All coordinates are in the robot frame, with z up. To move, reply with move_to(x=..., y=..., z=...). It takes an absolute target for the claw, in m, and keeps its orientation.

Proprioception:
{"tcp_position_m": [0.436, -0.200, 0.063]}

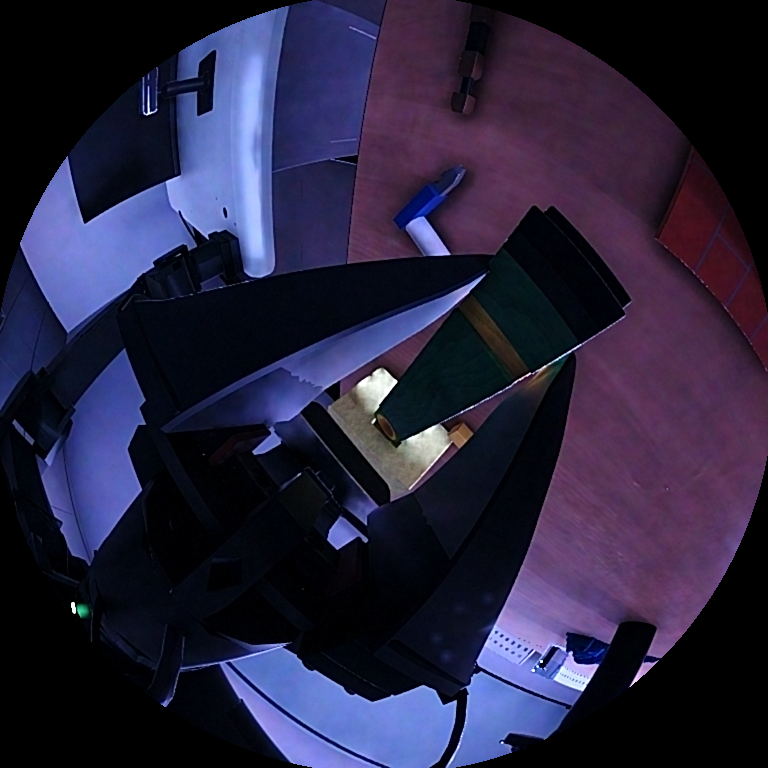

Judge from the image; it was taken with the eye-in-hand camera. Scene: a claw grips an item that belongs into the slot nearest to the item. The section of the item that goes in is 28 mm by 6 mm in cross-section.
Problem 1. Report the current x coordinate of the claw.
0.436 m
